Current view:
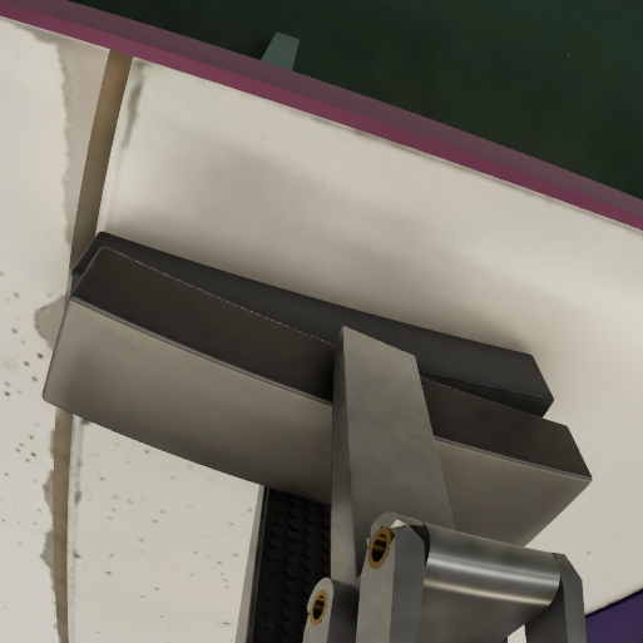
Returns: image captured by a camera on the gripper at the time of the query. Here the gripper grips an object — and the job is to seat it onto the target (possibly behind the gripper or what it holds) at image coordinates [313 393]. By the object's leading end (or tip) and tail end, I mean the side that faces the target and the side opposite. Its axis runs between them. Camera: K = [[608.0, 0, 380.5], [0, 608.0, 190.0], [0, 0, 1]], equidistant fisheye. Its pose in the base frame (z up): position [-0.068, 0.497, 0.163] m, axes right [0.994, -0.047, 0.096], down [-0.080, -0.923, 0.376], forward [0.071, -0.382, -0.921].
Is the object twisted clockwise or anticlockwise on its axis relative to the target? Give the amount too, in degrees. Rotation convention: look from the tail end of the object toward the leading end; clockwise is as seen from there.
Clockwise, 8 degrees
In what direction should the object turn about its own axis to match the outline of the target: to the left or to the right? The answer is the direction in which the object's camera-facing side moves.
Left
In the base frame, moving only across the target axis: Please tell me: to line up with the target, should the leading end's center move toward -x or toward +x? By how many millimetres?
-x, 6.3 mm
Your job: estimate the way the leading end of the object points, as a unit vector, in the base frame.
[0.00, 0.00, -1.00]
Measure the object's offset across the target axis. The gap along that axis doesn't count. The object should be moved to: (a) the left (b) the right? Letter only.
a
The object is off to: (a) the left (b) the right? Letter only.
b
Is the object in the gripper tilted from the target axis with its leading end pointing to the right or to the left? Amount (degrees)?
0 degrees
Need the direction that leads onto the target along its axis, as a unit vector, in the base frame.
[0.00, 0.00, -1.00]
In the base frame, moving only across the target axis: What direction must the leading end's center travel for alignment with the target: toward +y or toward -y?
-y
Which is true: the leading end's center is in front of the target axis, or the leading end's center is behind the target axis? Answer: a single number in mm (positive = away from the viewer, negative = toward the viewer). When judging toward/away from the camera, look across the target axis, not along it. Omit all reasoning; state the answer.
-1.9
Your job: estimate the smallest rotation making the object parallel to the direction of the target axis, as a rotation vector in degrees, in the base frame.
[0, 0, 0]
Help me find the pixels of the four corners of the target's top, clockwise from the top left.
(70, 267), (558, 399), (507, 472), (58, 363)
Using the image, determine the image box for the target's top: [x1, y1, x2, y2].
[58, 267, 558, 472]
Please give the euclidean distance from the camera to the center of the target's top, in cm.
18.2 cm
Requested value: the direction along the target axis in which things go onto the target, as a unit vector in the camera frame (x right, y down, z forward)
[-0.10, -0.38, 0.92]
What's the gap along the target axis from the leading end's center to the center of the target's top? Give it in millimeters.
4.8 mm
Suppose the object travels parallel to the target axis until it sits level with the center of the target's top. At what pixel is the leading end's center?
(334, 387)
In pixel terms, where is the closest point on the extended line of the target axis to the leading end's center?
(313, 403)
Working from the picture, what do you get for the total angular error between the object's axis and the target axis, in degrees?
0 degrees
